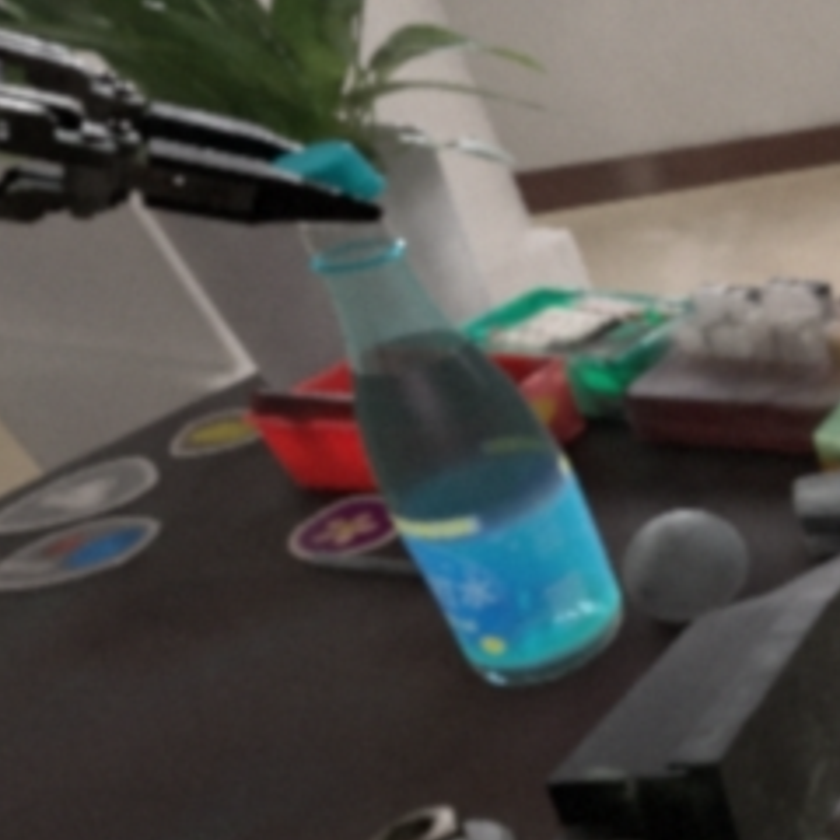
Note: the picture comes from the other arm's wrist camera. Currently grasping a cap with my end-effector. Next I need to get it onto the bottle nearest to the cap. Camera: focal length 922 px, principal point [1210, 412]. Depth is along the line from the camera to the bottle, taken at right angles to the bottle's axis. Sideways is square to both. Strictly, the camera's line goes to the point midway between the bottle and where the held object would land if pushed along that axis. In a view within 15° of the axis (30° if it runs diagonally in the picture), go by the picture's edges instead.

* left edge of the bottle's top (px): [297, 225]
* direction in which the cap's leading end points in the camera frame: [0.11, 0.70, 0.70]
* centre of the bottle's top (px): [338, 217]

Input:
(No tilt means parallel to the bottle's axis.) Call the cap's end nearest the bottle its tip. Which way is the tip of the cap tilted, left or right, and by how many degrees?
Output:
Right, 13 degrees
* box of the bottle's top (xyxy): [297, 206, 377, 228]
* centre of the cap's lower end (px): [340, 200]
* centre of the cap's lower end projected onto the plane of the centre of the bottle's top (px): [348, 215]

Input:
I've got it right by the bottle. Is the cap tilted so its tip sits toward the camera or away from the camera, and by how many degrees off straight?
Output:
Tip away from the camera, 4°

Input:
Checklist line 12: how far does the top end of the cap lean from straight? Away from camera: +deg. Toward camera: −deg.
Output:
-4°
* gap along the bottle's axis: 6.1 mm
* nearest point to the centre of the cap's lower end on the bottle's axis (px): [330, 201]
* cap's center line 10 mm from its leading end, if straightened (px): [326, 175]
